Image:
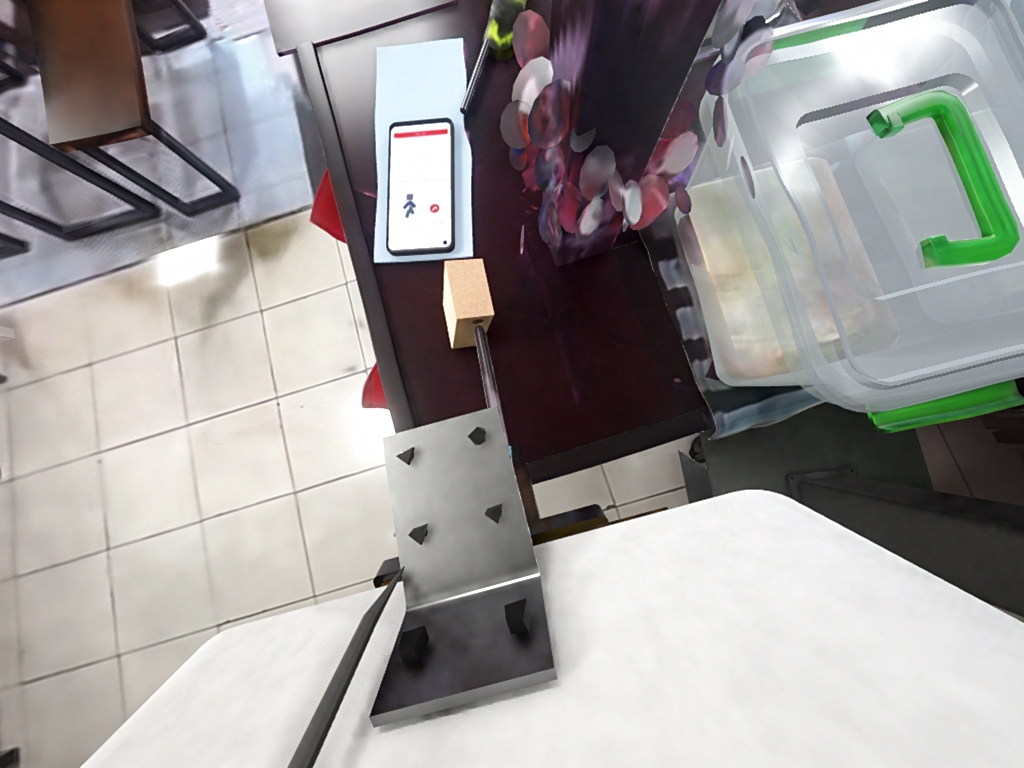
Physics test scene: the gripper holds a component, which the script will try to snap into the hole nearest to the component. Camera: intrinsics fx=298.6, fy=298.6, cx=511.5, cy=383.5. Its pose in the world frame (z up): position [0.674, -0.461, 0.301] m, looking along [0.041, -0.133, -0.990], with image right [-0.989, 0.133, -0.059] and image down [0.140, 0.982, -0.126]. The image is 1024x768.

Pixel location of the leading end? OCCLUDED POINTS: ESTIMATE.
(479, 328)
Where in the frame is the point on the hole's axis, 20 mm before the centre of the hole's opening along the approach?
(482, 344)
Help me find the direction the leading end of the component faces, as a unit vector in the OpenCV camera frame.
[-0.20, -0.82, 0.54]
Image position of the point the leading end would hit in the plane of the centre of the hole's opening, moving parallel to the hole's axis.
(477, 321)
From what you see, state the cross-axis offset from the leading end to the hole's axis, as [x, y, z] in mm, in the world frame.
[0.0, 0.0, -0.7]
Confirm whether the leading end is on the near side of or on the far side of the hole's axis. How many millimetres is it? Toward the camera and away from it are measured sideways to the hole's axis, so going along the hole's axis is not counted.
Hard to tell from this view: somewhere between 7.0 mm to the near side and 3.0 mm to the far side. I'd look again from closer, or from another side.
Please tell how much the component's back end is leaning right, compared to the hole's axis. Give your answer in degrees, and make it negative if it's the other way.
-1
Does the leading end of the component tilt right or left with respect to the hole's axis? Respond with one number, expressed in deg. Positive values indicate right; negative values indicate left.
1
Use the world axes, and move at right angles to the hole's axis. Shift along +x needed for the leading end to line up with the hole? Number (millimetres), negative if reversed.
0.0
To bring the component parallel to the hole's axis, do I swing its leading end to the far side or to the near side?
Near side
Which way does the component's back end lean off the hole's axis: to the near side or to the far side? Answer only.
Near side
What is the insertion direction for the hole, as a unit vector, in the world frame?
[0.08, -1.00, 0.00]
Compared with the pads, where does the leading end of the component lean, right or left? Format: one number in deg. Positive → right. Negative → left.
1
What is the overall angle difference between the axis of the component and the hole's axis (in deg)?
25°
